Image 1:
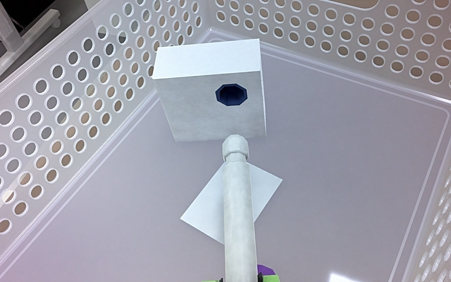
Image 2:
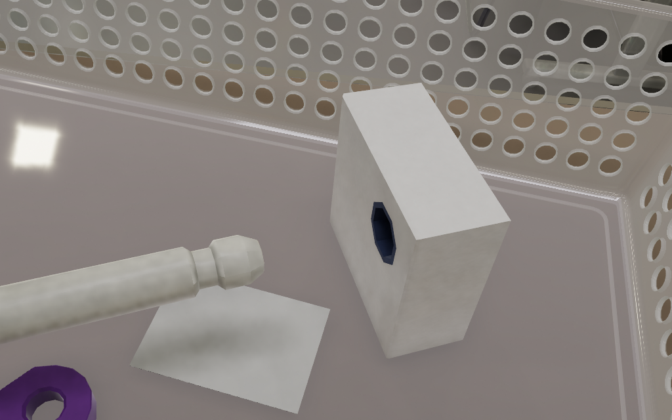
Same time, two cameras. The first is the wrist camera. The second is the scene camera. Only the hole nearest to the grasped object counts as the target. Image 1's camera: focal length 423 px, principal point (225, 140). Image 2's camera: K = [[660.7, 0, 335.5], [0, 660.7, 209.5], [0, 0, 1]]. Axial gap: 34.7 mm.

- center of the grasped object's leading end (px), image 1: (235, 139)
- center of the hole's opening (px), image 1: (231, 95)
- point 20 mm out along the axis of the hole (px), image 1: (230, 123)
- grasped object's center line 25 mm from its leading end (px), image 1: (237, 182)
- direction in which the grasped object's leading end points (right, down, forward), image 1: [-0.02, -0.77, 0.64]
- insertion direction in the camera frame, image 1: [0.03, -0.79, 0.61]
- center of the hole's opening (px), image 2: (383, 232)
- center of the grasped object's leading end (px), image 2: (259, 255)
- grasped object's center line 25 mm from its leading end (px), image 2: (157, 278)
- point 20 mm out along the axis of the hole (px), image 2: (312, 247)
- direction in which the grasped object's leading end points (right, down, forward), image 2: [0.93, -0.20, 0.31]
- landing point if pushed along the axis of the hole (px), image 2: (389, 229)
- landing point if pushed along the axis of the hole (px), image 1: (236, 88)
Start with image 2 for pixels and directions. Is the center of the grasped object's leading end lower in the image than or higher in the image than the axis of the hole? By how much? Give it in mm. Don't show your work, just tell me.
0.5 mm higher
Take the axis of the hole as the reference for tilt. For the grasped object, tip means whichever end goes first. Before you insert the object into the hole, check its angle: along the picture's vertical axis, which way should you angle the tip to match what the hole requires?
Down
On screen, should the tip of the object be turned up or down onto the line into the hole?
down
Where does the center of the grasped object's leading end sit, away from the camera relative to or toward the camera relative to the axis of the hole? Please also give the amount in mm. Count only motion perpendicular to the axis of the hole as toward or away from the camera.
5.6 mm toward
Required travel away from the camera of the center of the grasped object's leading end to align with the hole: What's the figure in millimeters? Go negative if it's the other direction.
5.6
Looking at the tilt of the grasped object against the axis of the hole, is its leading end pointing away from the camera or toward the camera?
away
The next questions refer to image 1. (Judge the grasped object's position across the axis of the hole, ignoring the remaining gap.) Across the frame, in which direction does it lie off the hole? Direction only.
right
